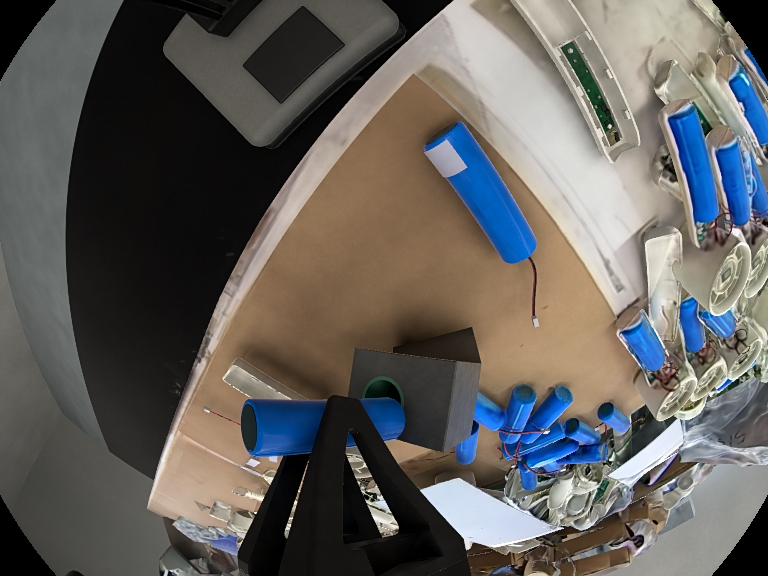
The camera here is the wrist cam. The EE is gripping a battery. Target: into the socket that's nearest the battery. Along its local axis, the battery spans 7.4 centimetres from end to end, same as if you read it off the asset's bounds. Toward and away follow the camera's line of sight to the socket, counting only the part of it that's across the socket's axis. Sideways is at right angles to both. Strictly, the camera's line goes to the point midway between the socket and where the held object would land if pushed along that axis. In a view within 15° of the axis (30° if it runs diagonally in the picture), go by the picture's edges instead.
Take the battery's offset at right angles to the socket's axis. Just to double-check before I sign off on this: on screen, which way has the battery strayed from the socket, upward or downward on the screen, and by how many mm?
Downward, 9.5 mm
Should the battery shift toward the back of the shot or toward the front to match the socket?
Toward the back
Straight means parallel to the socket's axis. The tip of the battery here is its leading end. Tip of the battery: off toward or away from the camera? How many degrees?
Toward, 11.1°
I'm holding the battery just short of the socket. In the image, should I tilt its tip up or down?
Up
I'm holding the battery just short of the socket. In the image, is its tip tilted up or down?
Down
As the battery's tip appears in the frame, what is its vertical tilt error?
Tip tilted down
